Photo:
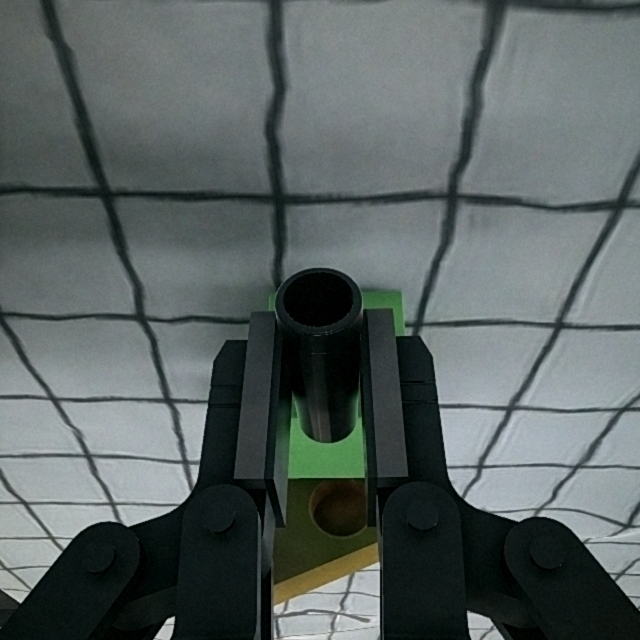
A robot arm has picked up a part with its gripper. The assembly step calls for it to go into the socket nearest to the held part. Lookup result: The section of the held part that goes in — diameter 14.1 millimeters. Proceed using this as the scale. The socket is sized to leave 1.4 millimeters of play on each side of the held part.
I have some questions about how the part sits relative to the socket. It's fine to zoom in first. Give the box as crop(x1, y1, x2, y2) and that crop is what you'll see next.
crop(170, 210, 540, 580)
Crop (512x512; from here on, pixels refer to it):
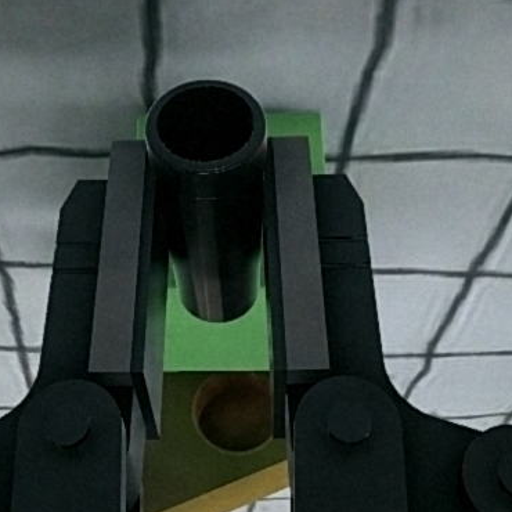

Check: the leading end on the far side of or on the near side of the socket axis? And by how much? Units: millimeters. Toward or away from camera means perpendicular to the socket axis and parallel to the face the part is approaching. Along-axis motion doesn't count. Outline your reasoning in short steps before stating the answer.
Leading end at (218, 288), socket at (237, 409)
Gap along the axis ≈ 45.0 mm
Pushed straight in, it lands at (225, 390)
Its miss has a component of 19.6 px to the far side
Scale that way ≈ 4.73 px/mm
Offset = 19.6 / 4.73 = 4.1 mm
Final answer: Far side, 4.1 mm

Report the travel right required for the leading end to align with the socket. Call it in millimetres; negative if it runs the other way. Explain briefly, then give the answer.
Leading end at (218, 288), socket at (237, 409)
Gap along the axis ≈ 45.0 mm
Pushed straight in, it lands at (225, 390)
Its miss has a component of 10.6 px left
Scale that way ≈ 4.92 px/mm
Offset = 10.6 / 4.92 = 2.2 mm
Final answer: 2.2

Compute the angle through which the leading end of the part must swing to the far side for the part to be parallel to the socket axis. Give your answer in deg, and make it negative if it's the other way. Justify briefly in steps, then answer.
If it were straight, the part would be seen about 28° from end-on
It's seen about 30° from end-on
Its rear end leans 30 - 28 = 2° to the far side, so its leading end points to the near side
Final answer: 2

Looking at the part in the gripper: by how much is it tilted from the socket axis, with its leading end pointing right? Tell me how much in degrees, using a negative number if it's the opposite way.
0
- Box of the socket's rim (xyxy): [195, 370, 279, 451]
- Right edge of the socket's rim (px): (279, 407)
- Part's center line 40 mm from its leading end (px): (206, 138)
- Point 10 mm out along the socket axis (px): (236, 390)
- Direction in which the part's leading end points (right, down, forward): [0.05, 0.61, 0.79]
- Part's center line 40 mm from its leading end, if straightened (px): (209, 148)
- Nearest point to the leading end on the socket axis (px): (233, 309)
